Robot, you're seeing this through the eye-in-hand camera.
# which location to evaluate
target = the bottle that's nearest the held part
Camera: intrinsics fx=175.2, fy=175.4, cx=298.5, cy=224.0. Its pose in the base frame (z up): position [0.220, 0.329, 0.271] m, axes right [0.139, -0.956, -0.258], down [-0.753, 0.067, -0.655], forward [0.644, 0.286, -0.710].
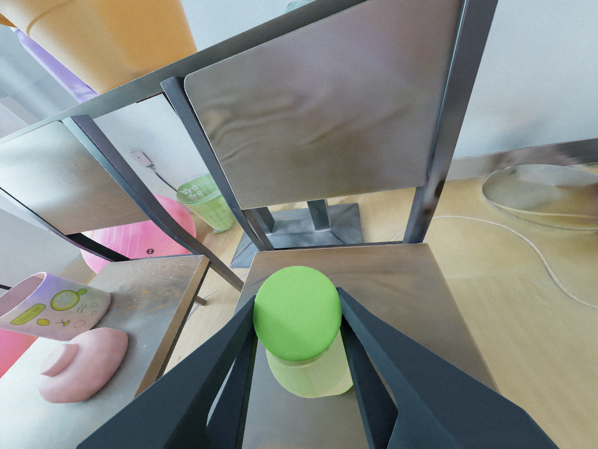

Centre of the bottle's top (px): [294, 325]
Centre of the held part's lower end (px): [298, 316]
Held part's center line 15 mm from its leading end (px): [297, 308]
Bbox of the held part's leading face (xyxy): [260, 280, 337, 365]
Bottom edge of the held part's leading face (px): [298, 365]
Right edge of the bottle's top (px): [326, 323]
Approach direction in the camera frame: [0.26, 0.66, 0.71]
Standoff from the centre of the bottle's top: 6.2 mm
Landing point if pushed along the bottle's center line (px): [301, 319]
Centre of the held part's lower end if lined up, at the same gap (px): [291, 323]
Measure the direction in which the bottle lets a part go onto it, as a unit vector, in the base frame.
[0.00, 0.00, -1.00]
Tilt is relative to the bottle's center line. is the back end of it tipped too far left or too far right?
right
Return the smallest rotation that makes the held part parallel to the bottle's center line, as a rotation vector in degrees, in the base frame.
[-12, -2, 0]
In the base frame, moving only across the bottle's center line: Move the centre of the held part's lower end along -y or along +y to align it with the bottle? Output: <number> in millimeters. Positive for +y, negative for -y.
3.9
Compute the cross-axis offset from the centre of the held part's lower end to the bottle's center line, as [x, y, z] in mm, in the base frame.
[-4.1, 3.9, 0.0]
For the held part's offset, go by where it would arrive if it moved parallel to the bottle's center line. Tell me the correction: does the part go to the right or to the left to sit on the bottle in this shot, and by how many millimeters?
To the left, 4.5 millimeters
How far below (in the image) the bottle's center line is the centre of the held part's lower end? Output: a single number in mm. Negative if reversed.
-3.5
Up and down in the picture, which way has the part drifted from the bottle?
Up
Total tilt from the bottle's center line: 12°
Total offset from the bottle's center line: 5.7 mm
